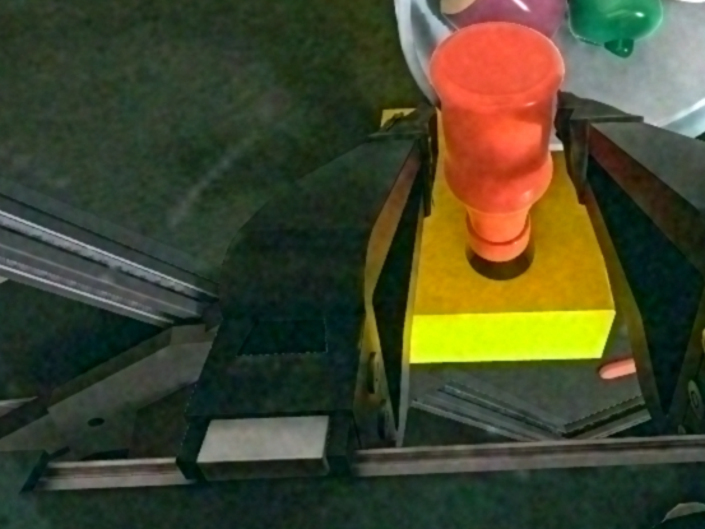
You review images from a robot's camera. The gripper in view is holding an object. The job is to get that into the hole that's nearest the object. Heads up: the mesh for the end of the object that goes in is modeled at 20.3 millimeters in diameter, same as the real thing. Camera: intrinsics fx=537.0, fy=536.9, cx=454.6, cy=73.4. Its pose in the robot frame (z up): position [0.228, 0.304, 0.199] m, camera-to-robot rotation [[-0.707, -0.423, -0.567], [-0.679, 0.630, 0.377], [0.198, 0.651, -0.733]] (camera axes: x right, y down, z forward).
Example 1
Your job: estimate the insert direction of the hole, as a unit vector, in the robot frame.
[-0.73, 0.68, 0.00]
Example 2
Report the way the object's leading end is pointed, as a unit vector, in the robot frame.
[-0.73, 0.68, 0.02]
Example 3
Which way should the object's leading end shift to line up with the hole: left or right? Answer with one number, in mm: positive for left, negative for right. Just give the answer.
-0.5
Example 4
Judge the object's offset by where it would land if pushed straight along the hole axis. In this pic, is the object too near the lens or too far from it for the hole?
Too far
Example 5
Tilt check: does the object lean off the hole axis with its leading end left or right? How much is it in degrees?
0 degrees
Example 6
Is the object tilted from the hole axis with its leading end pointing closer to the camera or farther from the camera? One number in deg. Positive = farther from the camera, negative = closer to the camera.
-1
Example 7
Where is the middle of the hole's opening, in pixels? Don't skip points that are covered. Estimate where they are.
[499, 246]
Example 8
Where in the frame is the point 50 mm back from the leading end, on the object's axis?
[496, 130]
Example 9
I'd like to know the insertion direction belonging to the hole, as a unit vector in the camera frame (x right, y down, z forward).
[0.06, 0.74, 0.67]
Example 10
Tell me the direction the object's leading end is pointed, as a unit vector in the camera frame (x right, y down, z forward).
[0.06, 0.75, 0.66]
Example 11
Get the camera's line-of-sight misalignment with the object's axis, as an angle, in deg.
32 degrees
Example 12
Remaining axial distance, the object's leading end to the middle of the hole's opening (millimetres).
4.3 mm
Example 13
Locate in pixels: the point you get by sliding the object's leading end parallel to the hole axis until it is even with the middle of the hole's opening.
[498, 241]
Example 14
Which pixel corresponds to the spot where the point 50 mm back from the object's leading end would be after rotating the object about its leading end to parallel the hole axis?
[497, 133]
